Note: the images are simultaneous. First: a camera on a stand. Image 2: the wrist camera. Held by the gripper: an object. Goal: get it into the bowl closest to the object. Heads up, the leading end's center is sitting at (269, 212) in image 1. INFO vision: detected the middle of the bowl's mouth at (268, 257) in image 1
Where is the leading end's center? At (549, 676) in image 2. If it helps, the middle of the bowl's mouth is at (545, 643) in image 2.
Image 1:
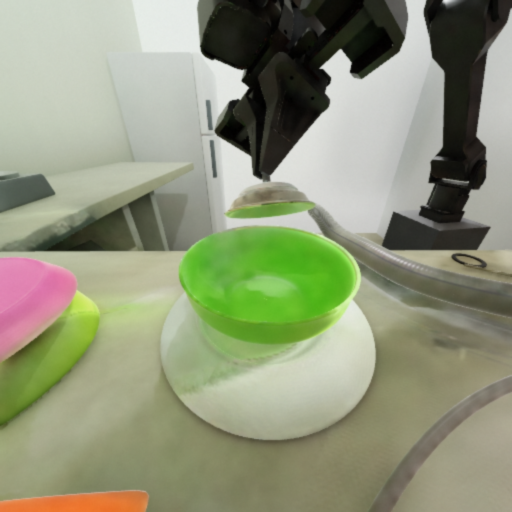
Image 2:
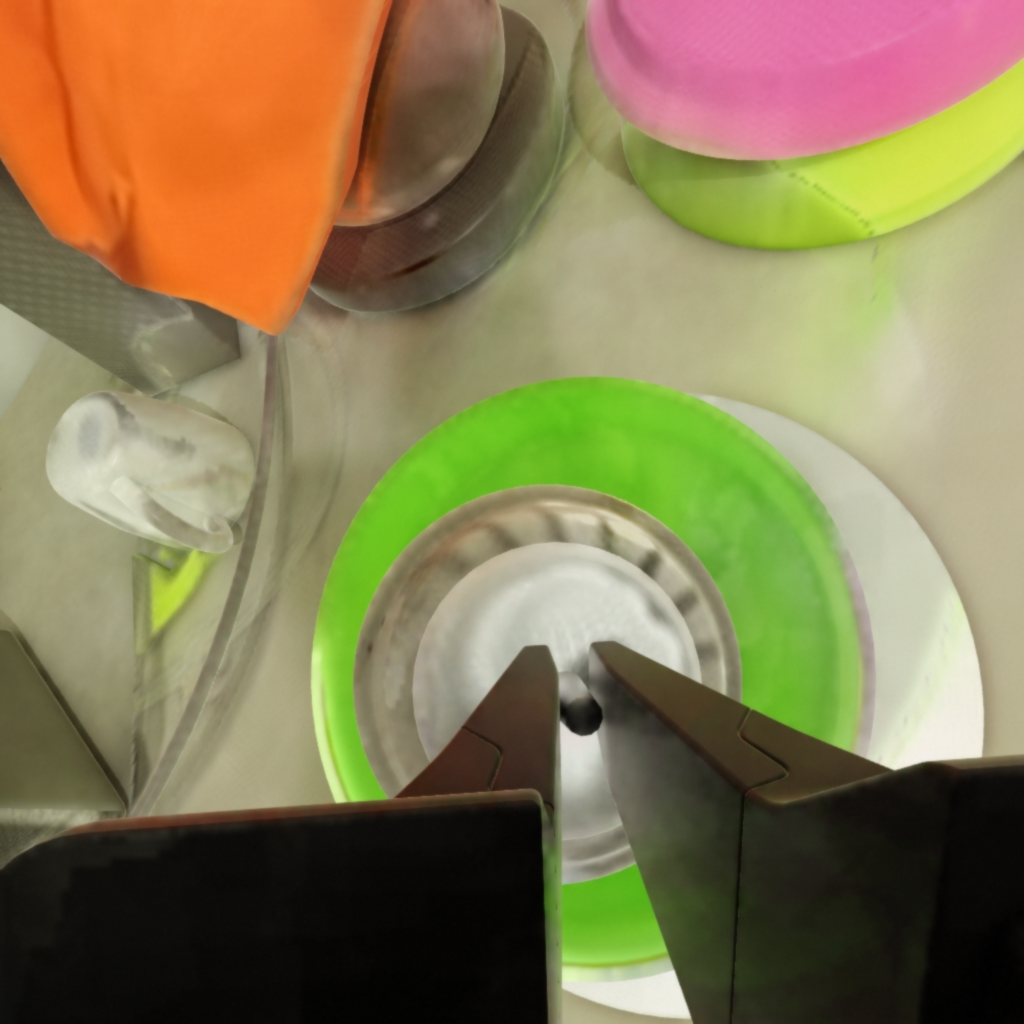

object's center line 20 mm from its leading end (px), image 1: (267, 190)
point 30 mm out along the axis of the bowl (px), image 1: (269, 227)
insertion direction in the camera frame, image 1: [0.00, 0.87, 0.50]
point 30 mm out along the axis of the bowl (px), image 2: (502, 634)
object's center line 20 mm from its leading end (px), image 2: (561, 690)
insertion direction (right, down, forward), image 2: [0.38, 0.25, 0.89]
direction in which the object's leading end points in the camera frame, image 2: [-0.05, 0.12, 0.99]
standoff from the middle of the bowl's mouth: 38.1 mm
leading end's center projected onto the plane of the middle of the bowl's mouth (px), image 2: (597, 681)
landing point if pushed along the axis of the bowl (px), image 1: (268, 248)
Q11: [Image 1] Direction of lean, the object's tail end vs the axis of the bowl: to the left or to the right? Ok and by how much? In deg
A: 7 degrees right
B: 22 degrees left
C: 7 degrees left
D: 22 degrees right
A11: C
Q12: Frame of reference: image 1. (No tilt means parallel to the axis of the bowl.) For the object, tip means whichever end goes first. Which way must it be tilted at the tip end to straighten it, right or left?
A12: left
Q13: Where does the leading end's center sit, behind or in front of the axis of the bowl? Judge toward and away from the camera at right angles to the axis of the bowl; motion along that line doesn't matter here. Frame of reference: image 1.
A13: behind
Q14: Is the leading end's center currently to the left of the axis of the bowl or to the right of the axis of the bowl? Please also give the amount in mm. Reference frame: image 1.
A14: 0.3 mm left
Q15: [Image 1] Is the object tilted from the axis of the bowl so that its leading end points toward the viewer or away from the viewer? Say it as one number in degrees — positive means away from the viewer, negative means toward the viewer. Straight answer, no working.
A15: -26
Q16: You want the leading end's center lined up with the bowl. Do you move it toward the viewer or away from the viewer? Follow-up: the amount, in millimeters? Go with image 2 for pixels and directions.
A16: 16.1 mm away
